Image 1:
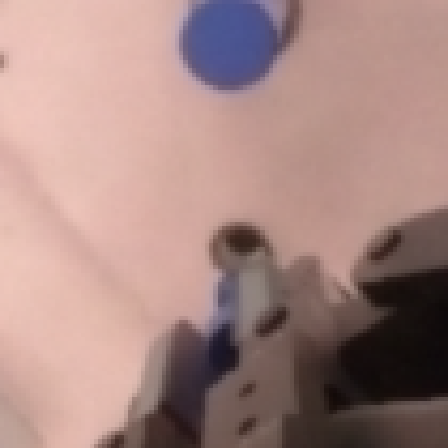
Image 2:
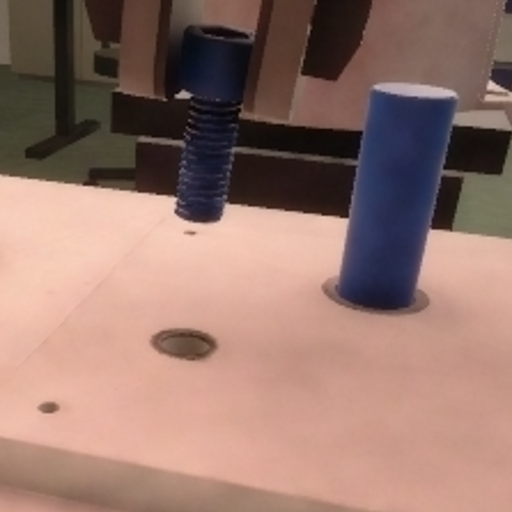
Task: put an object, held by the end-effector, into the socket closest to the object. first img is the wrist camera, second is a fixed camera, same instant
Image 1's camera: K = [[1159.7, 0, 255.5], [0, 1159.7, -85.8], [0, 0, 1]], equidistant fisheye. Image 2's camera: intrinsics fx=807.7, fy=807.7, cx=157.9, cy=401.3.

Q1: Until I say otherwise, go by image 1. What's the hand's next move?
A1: Swing the object's tail end 6° left, pivoting on its leading end. Move the object 1 mm left. Then slide it straight in.
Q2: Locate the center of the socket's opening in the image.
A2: [241, 250]
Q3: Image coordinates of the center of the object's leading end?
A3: [237, 291]
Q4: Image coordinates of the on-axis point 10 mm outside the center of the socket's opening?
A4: [238, 267]
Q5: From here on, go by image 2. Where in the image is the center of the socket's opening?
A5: [185, 343]
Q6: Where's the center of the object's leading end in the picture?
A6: [198, 215]
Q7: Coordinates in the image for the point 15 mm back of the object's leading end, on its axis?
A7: [212, 123]
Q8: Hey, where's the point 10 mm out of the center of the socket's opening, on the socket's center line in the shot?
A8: [189, 291]
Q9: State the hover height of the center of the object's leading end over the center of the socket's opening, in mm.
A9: 24
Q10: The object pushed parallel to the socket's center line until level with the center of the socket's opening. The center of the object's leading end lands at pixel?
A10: [189, 345]
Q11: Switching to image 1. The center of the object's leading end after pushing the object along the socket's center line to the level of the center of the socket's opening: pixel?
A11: [245, 249]
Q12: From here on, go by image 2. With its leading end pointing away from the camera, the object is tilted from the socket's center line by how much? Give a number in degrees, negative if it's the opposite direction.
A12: +5
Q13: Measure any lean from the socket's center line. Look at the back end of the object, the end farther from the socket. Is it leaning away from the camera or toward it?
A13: Toward it
